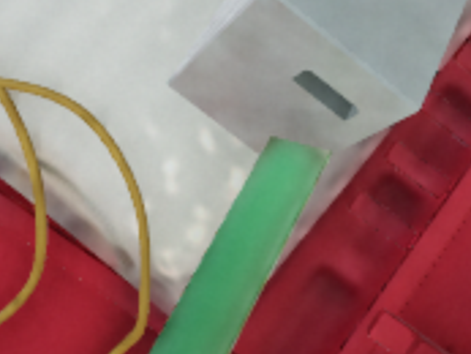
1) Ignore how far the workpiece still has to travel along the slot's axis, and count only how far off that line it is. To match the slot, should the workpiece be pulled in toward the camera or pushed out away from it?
Pulled in

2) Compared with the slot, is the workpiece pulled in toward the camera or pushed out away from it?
Pushed out

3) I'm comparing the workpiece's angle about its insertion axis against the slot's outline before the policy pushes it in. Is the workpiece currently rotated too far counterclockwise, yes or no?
Yes.

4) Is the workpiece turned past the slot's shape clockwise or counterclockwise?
counterclockwise
